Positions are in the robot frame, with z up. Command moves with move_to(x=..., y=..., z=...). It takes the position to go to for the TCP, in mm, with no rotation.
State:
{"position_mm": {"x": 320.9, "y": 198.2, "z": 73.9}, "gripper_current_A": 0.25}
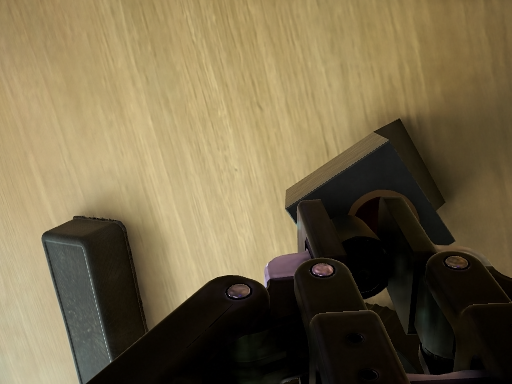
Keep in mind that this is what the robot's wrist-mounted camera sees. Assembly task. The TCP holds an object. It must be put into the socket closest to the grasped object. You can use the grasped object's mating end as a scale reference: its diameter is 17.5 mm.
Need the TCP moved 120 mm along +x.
move_to(x=440.9, y=198.2, z=73.9)
